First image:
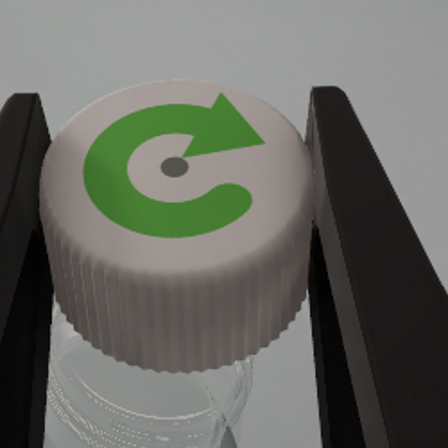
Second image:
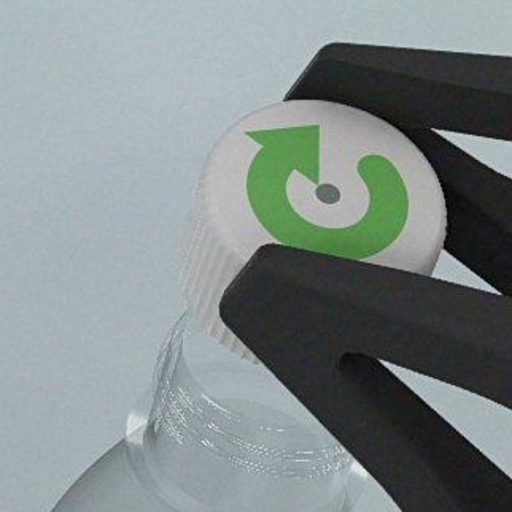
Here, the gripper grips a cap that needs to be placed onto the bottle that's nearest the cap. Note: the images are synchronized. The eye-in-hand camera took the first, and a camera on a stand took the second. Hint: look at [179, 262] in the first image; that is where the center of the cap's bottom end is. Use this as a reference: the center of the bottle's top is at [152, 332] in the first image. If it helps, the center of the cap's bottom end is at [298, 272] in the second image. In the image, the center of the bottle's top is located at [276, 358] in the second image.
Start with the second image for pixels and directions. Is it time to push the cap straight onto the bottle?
No. Tilt the cap's rear end 13.5° away from the viewer, pivoting on its lower end. Shift the cap 0.6 mm toward the viewer. Then slide it straight on.
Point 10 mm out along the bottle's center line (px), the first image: [167, 285]
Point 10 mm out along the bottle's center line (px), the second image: [293, 300]
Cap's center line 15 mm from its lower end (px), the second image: [324, 202]
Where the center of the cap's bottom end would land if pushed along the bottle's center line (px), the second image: [273, 354]
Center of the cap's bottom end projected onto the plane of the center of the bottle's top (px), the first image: [157, 330]
